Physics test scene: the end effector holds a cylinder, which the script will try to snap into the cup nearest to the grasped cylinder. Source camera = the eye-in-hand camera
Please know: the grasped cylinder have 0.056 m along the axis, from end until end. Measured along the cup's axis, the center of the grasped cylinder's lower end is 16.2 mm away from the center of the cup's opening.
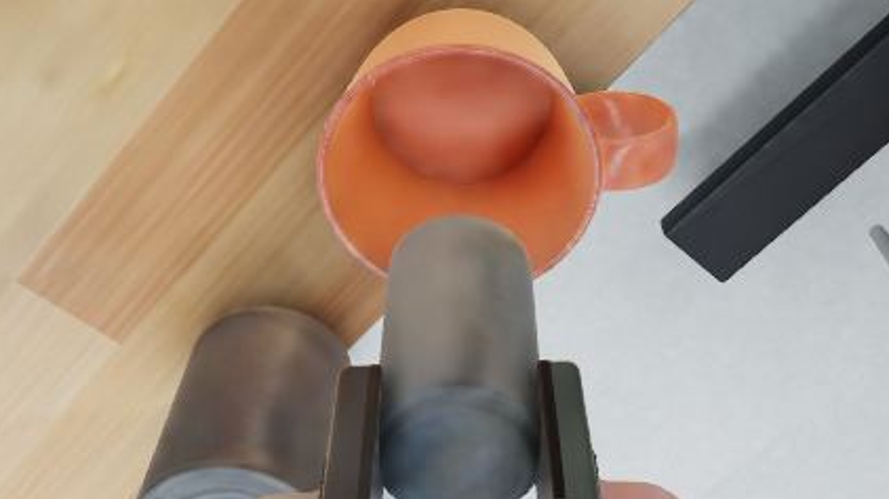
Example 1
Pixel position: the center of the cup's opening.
x=460, y=180

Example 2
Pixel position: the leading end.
x=460, y=273

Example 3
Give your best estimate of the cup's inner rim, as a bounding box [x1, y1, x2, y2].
[326, 54, 592, 291]

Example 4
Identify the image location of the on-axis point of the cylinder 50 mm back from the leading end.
x=459, y=447

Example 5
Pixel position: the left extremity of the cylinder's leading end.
x=388, y=273

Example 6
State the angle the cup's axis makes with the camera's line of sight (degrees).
28°

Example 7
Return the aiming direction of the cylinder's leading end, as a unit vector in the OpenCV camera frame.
[-0.05, -0.51, 0.86]

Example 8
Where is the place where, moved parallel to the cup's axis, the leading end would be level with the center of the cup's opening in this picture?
x=461, y=232

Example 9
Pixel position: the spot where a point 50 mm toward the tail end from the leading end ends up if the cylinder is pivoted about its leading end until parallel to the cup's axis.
x=457, y=443

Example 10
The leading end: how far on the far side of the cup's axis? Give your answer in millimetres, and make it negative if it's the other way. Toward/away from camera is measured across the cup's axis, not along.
12

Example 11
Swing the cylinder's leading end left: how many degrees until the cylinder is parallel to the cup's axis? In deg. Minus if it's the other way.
0

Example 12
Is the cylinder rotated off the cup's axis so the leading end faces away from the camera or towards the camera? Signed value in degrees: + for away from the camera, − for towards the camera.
-1
